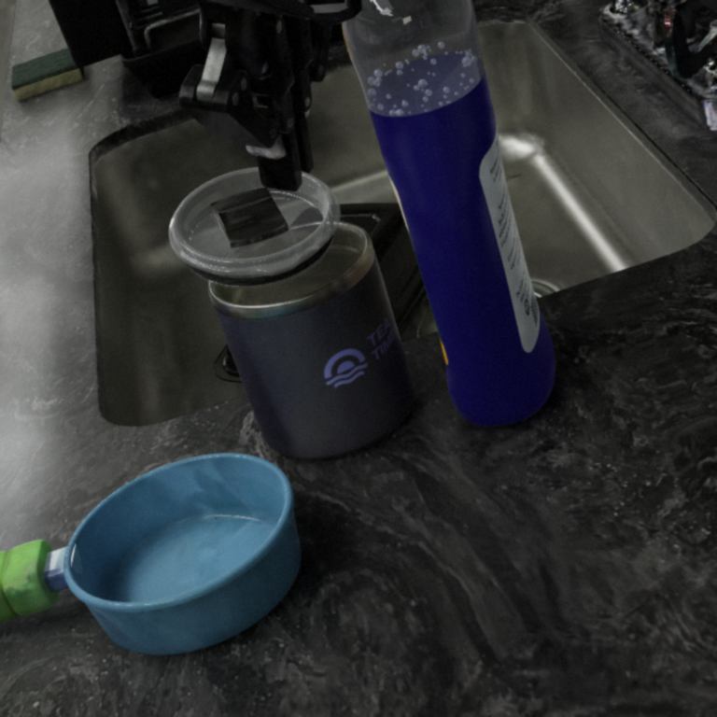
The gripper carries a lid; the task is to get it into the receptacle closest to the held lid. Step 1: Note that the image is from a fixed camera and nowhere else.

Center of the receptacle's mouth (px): x=288, y=261
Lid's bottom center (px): x=258, y=242
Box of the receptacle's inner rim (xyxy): [212, 223, 364, 303]
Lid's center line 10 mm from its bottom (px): x=255, y=226
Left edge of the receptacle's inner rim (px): x=212, y=287
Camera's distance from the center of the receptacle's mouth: 81.7 cm
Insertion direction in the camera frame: [0.27, 0.83, 0.49]
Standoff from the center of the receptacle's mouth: 17.5 mm
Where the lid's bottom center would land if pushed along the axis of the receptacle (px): x=268, y=271
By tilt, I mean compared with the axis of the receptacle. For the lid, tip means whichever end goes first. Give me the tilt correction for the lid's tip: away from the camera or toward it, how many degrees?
Toward the camera, 12°
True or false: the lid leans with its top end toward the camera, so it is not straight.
True
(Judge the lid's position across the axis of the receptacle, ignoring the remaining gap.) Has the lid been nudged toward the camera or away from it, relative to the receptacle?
Toward it
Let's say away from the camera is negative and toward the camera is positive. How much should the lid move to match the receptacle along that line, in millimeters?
-3.1 mm
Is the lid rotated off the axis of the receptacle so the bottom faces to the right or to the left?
Left
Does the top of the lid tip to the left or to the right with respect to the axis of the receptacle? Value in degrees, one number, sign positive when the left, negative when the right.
-7
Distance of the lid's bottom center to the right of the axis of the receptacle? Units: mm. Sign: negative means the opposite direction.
-11.3
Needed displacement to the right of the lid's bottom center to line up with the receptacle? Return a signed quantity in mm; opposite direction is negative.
11.3
